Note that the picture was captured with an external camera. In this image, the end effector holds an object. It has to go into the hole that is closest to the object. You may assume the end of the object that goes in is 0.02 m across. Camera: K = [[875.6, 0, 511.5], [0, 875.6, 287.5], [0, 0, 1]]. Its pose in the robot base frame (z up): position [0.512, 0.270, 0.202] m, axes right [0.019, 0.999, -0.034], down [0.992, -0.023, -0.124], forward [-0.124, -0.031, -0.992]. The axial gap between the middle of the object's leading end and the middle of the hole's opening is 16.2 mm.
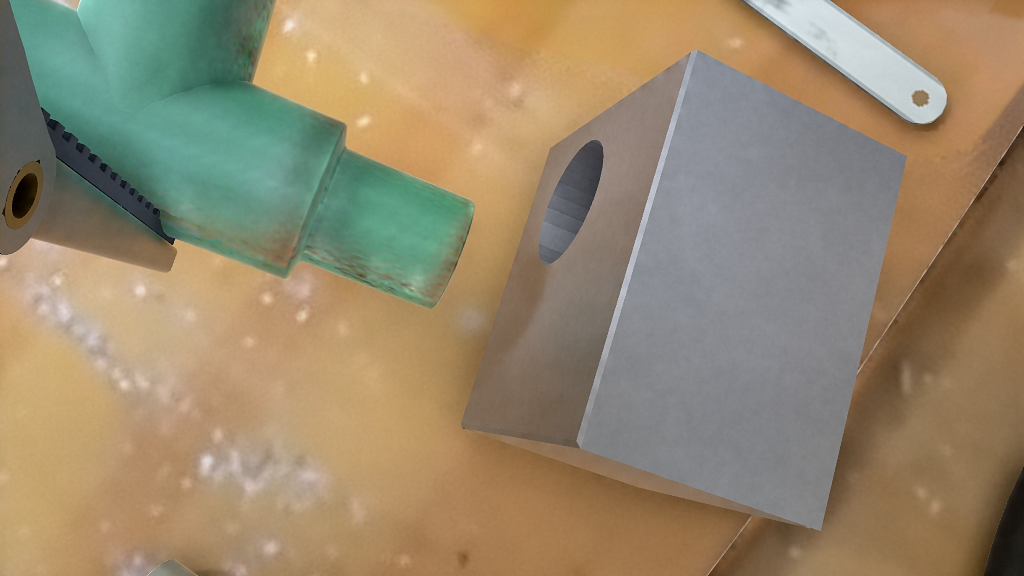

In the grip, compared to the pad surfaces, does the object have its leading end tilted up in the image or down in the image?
down

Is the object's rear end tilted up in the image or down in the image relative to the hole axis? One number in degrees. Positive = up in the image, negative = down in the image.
-1

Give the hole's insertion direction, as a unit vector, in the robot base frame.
[0.33, 0.88, -0.35]

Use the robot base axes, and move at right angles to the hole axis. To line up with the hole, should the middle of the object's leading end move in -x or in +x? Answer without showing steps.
-x

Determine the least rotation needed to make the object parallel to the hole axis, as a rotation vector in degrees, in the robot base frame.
[-4, 1, 0]

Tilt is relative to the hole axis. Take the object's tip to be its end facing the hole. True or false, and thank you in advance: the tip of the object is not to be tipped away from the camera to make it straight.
False

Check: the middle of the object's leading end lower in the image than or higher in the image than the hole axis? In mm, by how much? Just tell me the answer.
lower, 16 mm

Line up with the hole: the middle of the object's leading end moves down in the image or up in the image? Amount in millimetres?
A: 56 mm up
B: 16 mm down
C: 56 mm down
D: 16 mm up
D

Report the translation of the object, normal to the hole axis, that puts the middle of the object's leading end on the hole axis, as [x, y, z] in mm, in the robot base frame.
[-15.4, 5.8, 0.1]
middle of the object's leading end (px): [453, 256]
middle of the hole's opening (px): [569, 202]
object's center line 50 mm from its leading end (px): [158, 142]
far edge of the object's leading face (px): [447, 250]
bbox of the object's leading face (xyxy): [431, 201, 476, 311]
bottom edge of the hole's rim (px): [543, 264]
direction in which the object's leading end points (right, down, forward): [0.91, 0.35, 0.21]
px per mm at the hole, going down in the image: 5.7
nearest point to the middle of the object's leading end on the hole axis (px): [486, 166]
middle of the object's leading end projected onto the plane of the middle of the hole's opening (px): [538, 289]
